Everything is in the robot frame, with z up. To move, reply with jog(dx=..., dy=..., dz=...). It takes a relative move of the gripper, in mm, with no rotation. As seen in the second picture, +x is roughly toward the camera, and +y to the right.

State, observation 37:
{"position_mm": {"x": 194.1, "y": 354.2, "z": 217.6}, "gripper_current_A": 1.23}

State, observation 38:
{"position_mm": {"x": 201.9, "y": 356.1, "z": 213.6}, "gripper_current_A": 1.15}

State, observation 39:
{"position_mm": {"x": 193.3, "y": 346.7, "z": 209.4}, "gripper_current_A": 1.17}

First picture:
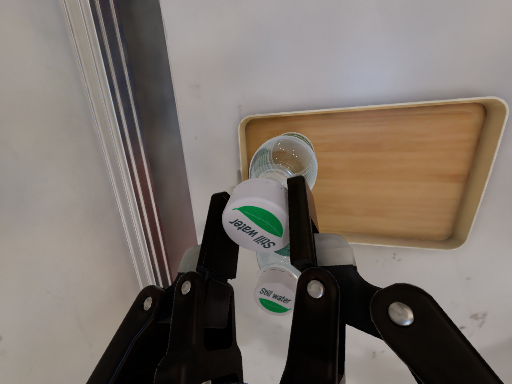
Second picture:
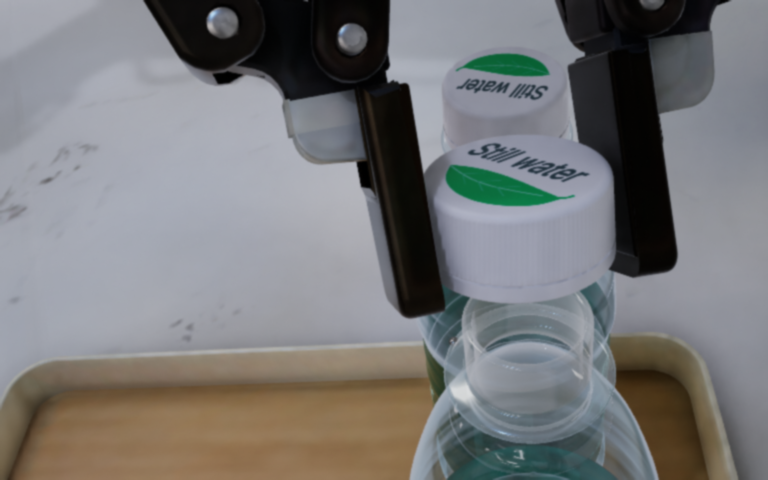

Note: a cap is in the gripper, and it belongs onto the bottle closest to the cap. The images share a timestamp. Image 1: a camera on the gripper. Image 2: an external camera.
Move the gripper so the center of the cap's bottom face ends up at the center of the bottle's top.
jog(dx=-3.5, dy=1.6, dz=-22.3)
